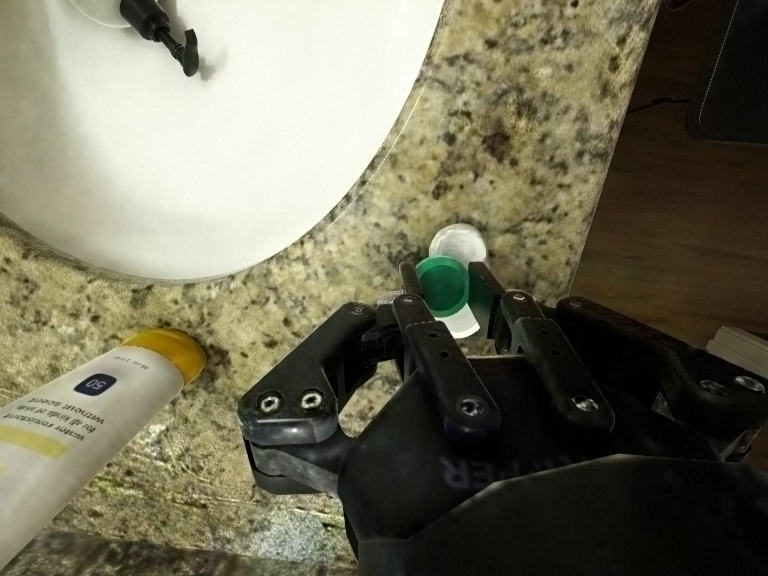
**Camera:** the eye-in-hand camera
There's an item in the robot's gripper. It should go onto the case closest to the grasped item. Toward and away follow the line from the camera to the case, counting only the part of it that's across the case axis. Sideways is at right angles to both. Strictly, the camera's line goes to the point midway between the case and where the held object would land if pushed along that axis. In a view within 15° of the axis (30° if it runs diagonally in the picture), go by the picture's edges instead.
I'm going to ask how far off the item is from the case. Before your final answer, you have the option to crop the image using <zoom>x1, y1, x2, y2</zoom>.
<zoom>350, 190, 500, 340</zoom>
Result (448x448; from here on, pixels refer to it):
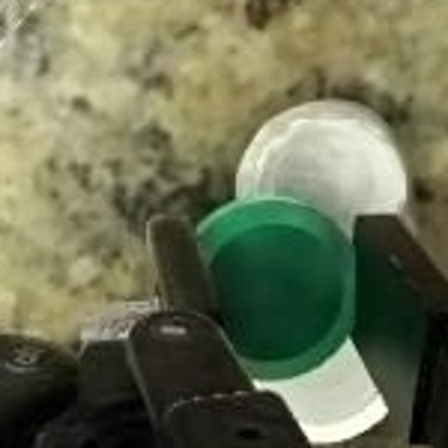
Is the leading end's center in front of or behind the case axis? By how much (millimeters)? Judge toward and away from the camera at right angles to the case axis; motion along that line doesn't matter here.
behind, 6.1 mm
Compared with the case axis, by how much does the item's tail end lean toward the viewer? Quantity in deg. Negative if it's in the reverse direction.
3
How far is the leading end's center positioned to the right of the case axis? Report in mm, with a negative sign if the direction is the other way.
-17.5
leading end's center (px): (262, 282)
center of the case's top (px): (330, 194)
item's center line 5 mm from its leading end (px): (267, 288)
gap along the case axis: 9.3 mm
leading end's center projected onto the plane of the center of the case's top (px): (256, 267)
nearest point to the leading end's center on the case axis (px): (339, 206)
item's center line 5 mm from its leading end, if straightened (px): (265, 291)
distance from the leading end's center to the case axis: 18.5 mm
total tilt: 8°
